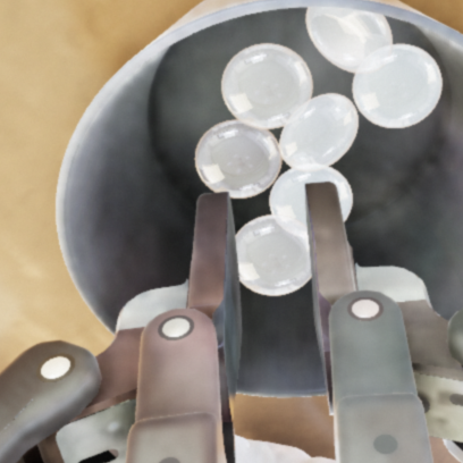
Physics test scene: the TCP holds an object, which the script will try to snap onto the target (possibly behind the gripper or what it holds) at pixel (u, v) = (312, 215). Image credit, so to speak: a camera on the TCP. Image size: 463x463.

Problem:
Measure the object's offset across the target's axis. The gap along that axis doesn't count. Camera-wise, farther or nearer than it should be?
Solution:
Farther

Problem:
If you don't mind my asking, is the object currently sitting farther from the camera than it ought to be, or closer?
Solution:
farther

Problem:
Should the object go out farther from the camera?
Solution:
No

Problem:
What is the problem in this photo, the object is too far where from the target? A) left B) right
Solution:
A

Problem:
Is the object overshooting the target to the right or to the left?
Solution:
left

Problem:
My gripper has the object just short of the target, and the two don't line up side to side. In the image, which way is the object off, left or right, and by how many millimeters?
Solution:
Left, 9.2 mm

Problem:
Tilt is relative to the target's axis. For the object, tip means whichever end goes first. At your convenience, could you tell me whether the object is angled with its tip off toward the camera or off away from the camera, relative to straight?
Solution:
Away

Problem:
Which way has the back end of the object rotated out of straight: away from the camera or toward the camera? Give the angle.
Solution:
Toward the camera, 7°

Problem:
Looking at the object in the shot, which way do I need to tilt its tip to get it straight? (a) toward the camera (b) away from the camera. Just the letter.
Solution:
a
